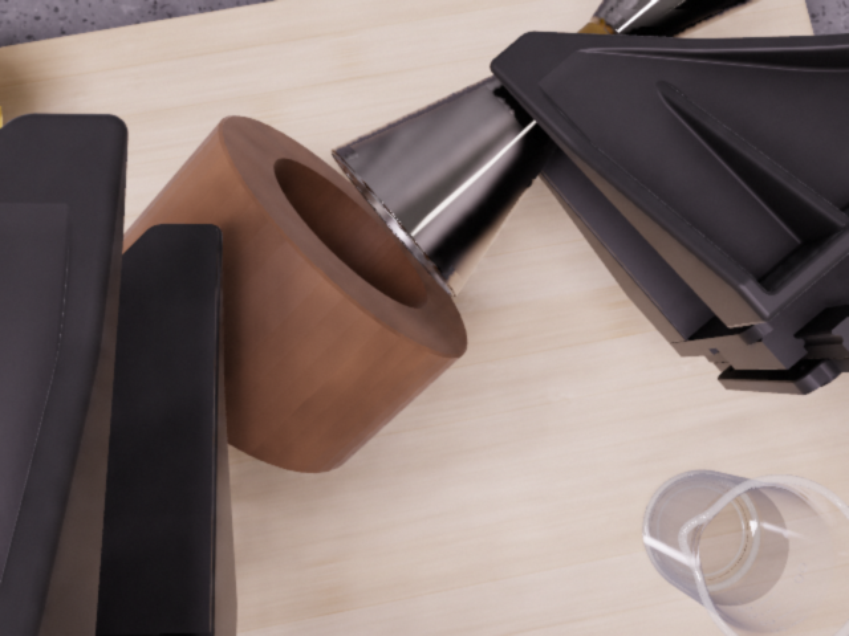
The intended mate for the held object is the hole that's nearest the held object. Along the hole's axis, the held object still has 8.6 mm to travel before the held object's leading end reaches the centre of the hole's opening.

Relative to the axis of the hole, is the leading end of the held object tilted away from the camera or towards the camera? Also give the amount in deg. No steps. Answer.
15 deg towards
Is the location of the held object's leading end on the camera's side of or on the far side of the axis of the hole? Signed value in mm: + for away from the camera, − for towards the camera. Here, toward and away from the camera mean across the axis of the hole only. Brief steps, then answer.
Leading end at (392, 225), hole at (354, 232)
Gap along the axis ≈ 8.6 mm
Pushed straight in, it lands at (367, 250)
Its miss has a component of 3.7 px towards the camera
Scale that way ≈ 1.04 px/mm
Offset = 3.7 / 1.04 = 3.6 mm
So: -3.6
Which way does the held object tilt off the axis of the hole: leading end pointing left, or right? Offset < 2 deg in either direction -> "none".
left
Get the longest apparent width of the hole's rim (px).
207
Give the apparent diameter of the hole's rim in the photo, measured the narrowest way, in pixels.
52
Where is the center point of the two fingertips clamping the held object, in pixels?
(506, 69)
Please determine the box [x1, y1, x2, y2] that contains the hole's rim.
[273, 158, 427, 307]
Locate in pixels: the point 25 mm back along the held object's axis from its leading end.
(471, 158)
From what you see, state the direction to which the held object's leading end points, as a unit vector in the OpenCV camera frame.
[-0.76, 0.65, 0.00]
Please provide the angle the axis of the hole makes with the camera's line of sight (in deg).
75
